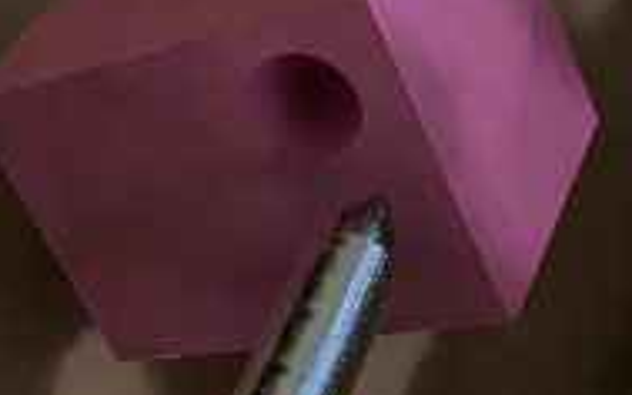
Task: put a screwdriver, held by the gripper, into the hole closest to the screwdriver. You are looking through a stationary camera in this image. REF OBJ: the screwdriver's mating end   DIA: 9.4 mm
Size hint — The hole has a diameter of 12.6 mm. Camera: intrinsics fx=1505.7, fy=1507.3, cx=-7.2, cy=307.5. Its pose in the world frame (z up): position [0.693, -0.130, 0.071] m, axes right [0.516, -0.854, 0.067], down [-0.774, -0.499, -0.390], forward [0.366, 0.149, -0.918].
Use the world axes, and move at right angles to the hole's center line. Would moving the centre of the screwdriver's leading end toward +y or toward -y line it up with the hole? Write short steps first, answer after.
Move to the right ≈ -11.6 mm, along [0.00, -1.00, 0.00]
Move away from the viewer ≈ -1.8 mm, along [-0.29, 0.00, -0.96]
y: -11.6 × -1.0 + -1.8 × 0.0 = 11.6 mm
Answer: +y
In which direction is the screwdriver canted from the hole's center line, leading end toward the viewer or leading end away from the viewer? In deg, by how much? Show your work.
Leading end at [383, 195]
20 mm back along its center line: [323, 327]
If it were straight, that would be at [316, 319]
The difference has a component of 4.1 px away from the viewer
At about 7.57 px/mm, that's 4.1 / 7.57 = 0.5 mm
Its tail end leans asin(0.5 / 20) = 1° that way, so its leading end points toward the viewer
Answer: 1° toward
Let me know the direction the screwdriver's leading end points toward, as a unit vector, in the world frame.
[0.96, 0.05, -0.27]
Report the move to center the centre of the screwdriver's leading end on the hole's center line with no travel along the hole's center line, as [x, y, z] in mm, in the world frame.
[0.5, 11.6, 1.8]
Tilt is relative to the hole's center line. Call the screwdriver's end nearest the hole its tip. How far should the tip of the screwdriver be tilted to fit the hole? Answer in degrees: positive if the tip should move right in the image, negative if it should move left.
+3°
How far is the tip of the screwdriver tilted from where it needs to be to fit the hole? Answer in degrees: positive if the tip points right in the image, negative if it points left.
-3°
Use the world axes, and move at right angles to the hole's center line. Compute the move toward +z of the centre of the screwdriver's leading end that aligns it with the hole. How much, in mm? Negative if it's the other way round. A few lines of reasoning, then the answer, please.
Move to the right ≈ -11.6 mm, along [0.00, -1.00, 0.00]
Move away from the viewer ≈ -1.8 mm, along [-0.29, 0.00, -0.96]
z: -11.6 × 0.0 + -1.8 × -0.96 = 1.7 mm
Answer: 1.7
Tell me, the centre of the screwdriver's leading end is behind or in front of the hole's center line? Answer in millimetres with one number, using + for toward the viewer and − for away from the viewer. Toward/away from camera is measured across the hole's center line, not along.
-1.8
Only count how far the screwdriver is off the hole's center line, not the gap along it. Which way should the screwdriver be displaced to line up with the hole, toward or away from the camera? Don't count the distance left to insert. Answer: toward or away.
toward
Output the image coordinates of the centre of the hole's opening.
[302, 106]
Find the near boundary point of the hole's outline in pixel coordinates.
[326, 62]
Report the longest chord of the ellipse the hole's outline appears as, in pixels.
123
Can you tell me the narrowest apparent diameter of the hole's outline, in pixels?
97
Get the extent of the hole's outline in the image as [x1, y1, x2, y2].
[245, 53, 362, 157]
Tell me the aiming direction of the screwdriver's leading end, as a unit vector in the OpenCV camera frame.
[0.44, -0.66, 0.60]
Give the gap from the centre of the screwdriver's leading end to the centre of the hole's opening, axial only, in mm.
3.9
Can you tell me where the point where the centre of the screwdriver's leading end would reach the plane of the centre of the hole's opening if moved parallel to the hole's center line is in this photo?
[395, 173]
